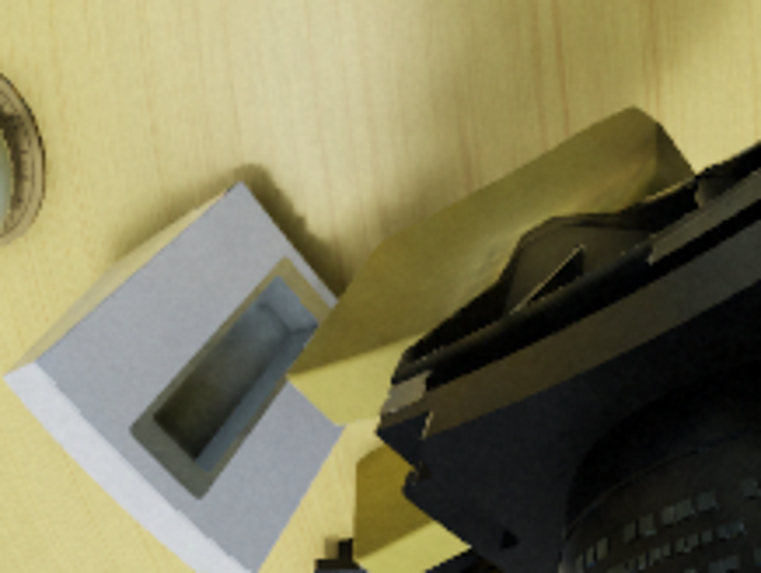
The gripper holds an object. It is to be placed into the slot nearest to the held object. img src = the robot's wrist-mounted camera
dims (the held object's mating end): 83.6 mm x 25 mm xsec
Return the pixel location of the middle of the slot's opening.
[244, 367]
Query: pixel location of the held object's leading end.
[355, 327]
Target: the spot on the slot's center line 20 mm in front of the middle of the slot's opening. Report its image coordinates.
[275, 357]
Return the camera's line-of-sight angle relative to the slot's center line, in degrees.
35 degrees
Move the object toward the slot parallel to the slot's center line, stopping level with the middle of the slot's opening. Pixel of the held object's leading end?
[308, 344]
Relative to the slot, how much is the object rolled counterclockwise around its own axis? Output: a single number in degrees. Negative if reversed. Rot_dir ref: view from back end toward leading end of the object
1
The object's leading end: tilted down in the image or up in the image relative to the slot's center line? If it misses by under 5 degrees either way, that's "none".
none
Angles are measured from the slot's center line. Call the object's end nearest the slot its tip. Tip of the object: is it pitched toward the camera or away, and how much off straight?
Away, 3°
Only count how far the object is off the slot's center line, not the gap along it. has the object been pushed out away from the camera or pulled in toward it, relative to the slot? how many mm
pushed out away from the camera, 33.9 mm
